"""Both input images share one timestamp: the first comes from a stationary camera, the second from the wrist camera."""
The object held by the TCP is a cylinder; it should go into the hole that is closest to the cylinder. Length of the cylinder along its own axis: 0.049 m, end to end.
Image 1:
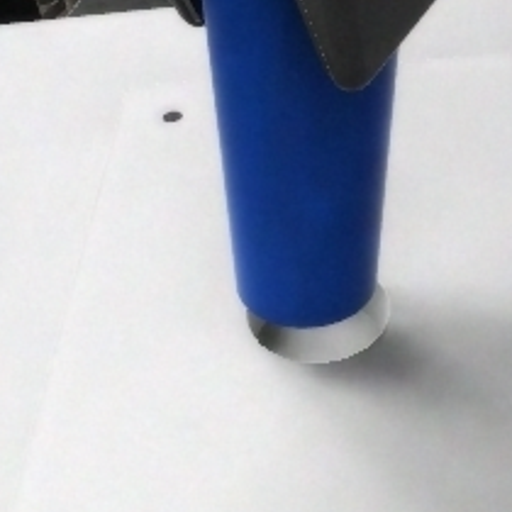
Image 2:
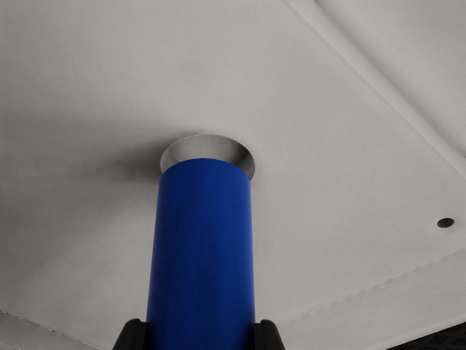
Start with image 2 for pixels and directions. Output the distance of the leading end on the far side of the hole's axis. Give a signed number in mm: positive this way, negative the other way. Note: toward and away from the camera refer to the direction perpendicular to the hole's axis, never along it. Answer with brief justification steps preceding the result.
Image 2: leading end at [205, 185], hole at [207, 168]
Image 1: leading end at [305, 282], hole at [317, 308]
Let g be the gap along the axis, d the offset away from image 2's camera, and s the offset to the right in image 2
s ≈ -0.3 mm
In image 2 it looks 3.0 mm out along the axis: 0.74 g + 0.67 d = 3.0
In image 1 it looks -1.2 mm across the axis (right is positive): 0.75 d - 0.66 s = -1.2
Solving: g = 5.7 mm, d = -1.9 mm
Final answer: -1.9

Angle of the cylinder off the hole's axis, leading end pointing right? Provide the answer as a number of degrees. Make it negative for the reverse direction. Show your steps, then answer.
Leading end at [205, 185]
20 mm back along its center line: [201, 291]
If it were straight, that would be at [199, 287]
The difference has a component of 2.0 px right
At about 6.69 px/mm, that's 2.0 / 6.69 = 0.3 mm
Its rear end leans asin(0.3 / 20) = 1° that way, so its leading end points left
Final answer: -1
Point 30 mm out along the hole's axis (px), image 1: [309, 59]
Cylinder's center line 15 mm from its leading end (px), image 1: [304, 161]
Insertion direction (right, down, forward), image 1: [0.12, 0.58, 0.81]
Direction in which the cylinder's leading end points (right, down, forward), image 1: [0.09, 0.61, 0.78]
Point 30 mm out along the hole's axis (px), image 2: [200, 320]
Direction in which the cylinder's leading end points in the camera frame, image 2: [-0.01, -0.78, 0.62]
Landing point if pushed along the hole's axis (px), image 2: [206, 161]
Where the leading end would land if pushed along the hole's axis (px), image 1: [307, 317]
